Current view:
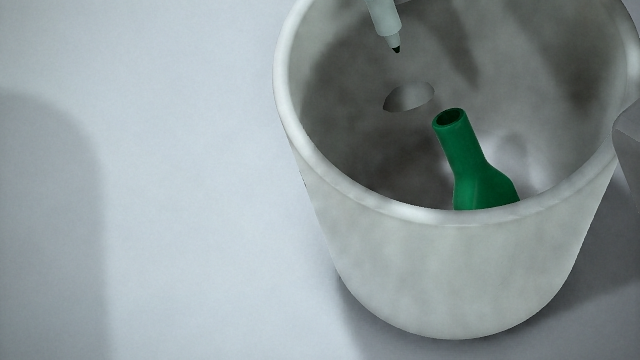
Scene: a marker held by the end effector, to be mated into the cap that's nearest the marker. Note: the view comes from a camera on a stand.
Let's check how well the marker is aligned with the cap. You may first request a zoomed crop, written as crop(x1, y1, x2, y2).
crop(340, 0, 550, 210)
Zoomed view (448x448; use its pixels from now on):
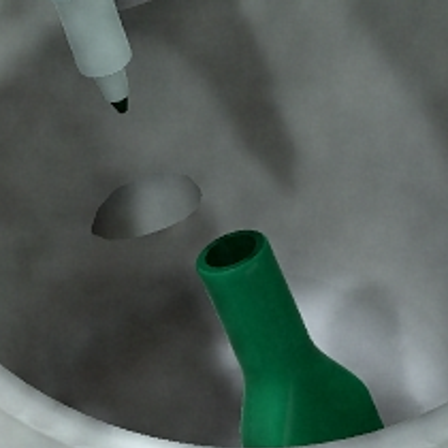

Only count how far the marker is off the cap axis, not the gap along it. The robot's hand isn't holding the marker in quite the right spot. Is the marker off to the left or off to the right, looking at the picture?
It's off to the left.

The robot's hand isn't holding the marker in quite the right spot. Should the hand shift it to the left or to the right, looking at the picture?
It should shift it to the right.

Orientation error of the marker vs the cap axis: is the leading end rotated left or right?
Left

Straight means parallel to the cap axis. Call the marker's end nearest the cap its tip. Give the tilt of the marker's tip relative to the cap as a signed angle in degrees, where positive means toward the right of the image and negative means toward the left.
-4°

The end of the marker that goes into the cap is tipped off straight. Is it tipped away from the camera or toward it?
away

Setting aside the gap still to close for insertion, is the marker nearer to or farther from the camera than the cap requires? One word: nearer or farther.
nearer

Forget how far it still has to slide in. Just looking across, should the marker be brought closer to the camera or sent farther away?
farther away
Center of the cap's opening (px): [230, 251]
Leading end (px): [123, 112]
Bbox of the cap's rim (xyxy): [205, 234, 256, 267]
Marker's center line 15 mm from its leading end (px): [90, 19]
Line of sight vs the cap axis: 61°
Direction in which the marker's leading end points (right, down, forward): [0.31, 0.73, 0.61]
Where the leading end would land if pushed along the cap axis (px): [199, 281]
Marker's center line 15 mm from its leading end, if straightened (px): [79, 14]
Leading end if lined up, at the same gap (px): [156, 82]
